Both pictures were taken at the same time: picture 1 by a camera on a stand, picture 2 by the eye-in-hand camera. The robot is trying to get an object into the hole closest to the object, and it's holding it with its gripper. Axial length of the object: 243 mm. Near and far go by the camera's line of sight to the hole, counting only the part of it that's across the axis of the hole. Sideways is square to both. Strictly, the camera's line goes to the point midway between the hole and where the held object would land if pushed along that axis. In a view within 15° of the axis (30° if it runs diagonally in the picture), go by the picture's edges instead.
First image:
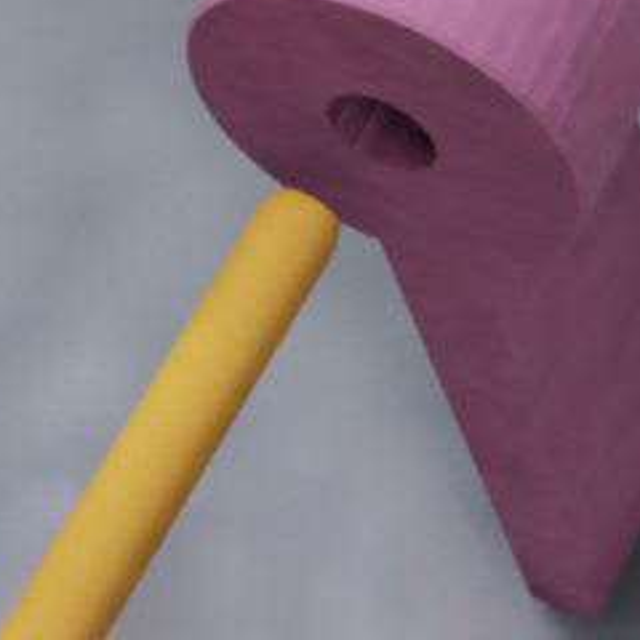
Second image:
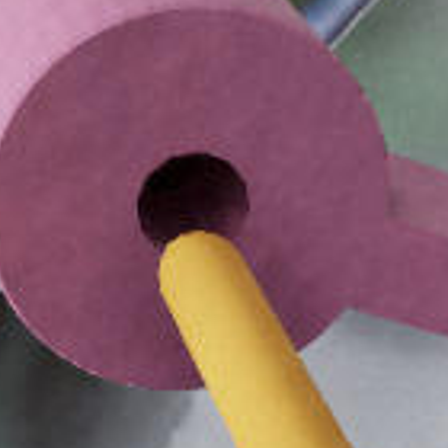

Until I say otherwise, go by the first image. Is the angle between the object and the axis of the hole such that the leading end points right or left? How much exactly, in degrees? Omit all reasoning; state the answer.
2 deg right
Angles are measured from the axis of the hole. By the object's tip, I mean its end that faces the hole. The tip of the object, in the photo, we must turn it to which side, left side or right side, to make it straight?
left
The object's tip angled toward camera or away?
toward
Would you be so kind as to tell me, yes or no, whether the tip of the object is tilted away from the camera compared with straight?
No
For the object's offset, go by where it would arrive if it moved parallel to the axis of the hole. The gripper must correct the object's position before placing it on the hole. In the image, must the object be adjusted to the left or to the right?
To the right
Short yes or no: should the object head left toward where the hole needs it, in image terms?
No
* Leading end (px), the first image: [309, 208]
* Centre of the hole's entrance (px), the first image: [381, 132]
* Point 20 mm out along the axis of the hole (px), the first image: [264, 348]
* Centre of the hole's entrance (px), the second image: [193, 206]
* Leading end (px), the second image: [194, 260]
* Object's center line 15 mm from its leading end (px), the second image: [250, 366]
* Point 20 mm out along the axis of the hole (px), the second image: [248, 303]
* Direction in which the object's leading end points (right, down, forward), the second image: [-0.38, -0.55, 0.74]
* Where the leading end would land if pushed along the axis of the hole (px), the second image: [173, 222]
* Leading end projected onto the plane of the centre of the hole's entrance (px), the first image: [358, 119]
